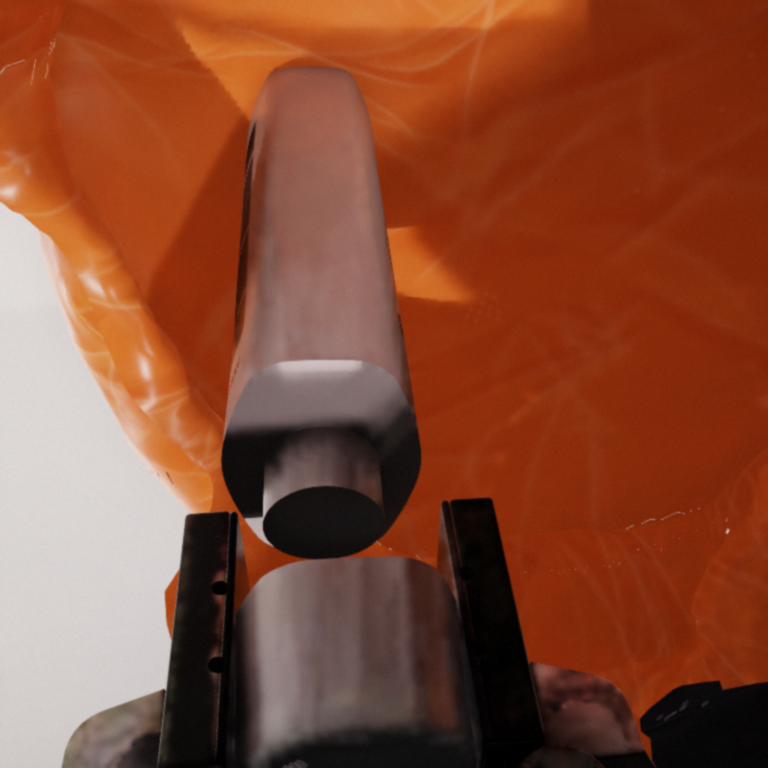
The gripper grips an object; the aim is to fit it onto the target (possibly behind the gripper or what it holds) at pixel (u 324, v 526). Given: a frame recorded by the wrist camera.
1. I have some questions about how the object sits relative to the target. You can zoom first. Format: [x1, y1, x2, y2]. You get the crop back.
[170, 308, 630, 768]
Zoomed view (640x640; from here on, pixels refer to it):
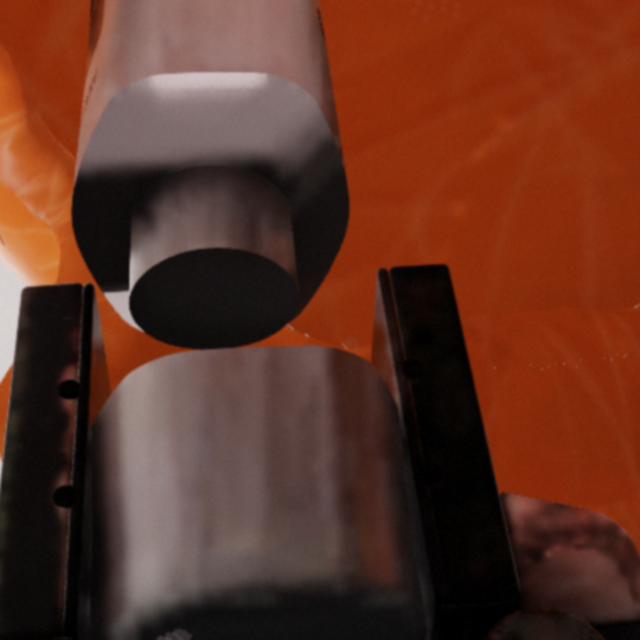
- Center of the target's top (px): (214,303)
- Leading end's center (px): (244,453)
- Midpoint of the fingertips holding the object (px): (237,330)
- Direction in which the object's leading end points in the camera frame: [-0.08, -0.79, 0.61]
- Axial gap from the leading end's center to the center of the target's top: 16 mm
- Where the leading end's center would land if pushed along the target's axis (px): (238,317)
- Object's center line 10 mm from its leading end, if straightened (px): (249,549)
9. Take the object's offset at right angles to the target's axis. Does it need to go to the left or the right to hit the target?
left
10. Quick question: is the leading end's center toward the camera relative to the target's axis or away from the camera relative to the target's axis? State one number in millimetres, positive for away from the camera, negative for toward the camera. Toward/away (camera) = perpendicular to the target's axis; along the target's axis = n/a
3
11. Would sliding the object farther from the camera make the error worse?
Yes
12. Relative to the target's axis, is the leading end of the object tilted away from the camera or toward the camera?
Toward
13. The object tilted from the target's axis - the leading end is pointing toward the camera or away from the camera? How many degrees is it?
8° toward
